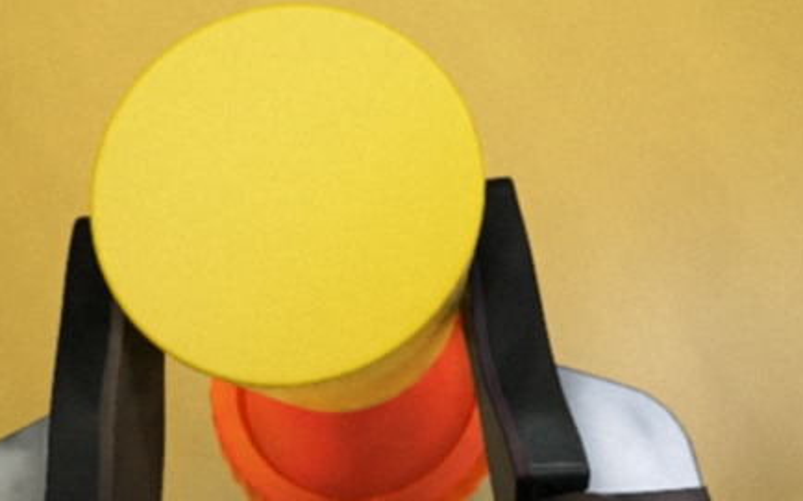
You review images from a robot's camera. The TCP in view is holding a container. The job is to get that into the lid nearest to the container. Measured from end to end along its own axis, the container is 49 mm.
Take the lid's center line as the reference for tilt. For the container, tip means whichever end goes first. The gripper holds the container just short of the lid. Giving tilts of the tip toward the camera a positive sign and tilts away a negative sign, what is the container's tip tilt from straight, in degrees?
-12°
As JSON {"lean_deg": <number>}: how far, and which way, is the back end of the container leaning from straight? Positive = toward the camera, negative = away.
{"lean_deg": 12}
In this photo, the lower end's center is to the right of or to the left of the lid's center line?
right
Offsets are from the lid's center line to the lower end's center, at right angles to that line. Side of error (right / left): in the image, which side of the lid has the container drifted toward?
Right
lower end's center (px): x=337, y=286
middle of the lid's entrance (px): x=356, y=373
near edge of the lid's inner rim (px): x=396, y=488
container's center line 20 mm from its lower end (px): x=319, y=251
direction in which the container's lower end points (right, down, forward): [0.09, 0.39, 0.92]
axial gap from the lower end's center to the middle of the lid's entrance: 32.0 mm
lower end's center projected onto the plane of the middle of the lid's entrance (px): x=366, y=371
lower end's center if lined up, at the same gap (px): x=325, y=288
